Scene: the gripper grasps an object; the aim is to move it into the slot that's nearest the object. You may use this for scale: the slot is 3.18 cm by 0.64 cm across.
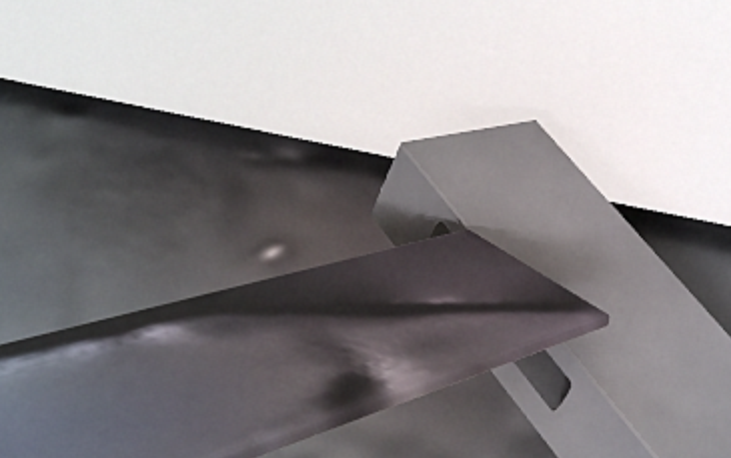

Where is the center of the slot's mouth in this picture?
(495, 313)
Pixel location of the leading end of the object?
(535, 274)
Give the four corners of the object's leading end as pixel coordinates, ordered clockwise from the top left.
(470, 228), (609, 312), (607, 325), (469, 240)
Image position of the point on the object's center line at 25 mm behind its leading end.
(376, 322)
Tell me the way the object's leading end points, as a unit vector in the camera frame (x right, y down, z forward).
[0.69, -0.22, 0.69]
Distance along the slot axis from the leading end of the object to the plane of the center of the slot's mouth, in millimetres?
2 mm
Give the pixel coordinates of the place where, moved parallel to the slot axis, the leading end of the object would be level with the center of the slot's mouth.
(544, 271)
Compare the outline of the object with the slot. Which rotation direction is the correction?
Clockwise
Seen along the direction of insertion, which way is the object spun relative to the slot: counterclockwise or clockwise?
It's spun counterclockwise.
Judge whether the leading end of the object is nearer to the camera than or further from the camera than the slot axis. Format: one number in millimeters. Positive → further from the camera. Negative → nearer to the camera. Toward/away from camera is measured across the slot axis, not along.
-12
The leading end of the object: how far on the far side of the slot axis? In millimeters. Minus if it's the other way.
-12
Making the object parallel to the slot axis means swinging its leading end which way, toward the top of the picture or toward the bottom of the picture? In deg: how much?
0 deg
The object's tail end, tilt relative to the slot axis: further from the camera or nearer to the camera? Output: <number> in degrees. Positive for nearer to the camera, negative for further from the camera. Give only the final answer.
-1
